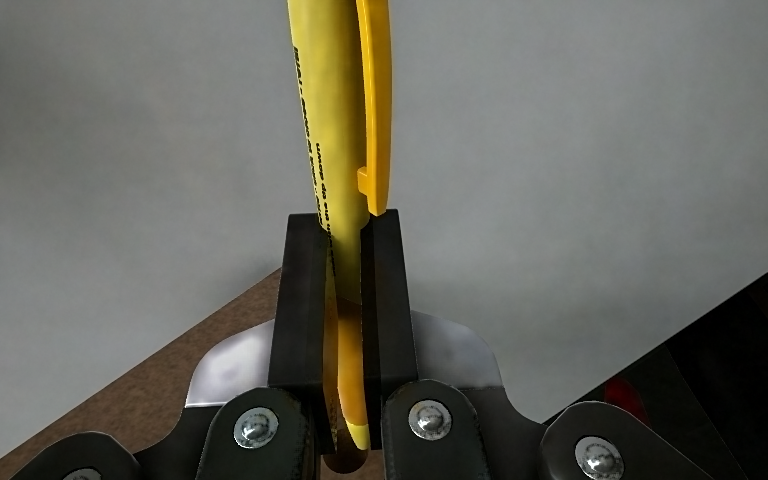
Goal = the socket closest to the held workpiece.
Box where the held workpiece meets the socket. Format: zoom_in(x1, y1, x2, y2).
zoom_in(280, 310, 450, 480)
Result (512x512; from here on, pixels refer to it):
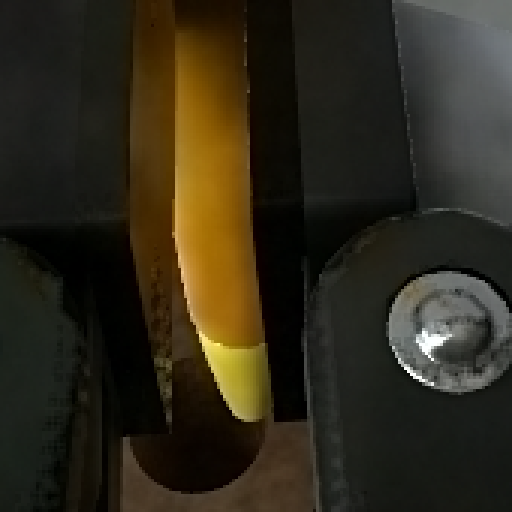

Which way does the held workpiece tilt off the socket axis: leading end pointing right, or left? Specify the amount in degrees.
1° left

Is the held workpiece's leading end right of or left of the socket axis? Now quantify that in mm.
5.2 mm right

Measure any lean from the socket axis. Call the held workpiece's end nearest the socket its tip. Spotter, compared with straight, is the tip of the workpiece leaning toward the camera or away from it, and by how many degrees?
Toward the camera, 4°

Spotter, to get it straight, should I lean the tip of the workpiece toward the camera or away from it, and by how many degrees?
Away from the camera, 4°
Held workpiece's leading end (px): (251, 400)
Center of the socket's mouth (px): (197, 422)
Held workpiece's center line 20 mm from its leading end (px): (240, 269)
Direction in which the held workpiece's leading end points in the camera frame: [0.02, 0.80, 0.60]
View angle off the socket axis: 26°
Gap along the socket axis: 2.8 mm
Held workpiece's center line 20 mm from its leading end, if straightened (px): (237, 286)
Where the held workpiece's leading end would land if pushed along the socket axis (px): (253, 414)
